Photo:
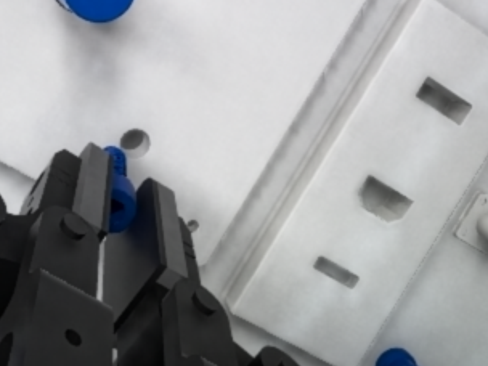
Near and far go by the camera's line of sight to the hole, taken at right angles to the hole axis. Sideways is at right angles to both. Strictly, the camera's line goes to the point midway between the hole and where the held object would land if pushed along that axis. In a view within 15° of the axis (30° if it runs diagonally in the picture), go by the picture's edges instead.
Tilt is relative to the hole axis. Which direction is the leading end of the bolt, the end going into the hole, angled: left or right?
right

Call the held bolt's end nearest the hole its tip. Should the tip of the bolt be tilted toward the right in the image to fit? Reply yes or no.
no

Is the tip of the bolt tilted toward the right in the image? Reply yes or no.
yes

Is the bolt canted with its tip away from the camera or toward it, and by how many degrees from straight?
Tip toward the camera, 4°

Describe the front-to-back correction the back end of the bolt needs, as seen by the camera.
Leaning toward the camera

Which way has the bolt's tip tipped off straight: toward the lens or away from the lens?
Toward the lens, by 4°.

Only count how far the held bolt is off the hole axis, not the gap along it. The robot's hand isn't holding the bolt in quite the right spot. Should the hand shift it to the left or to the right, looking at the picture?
It should shift it to the right.

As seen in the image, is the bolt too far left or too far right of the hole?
Too far left
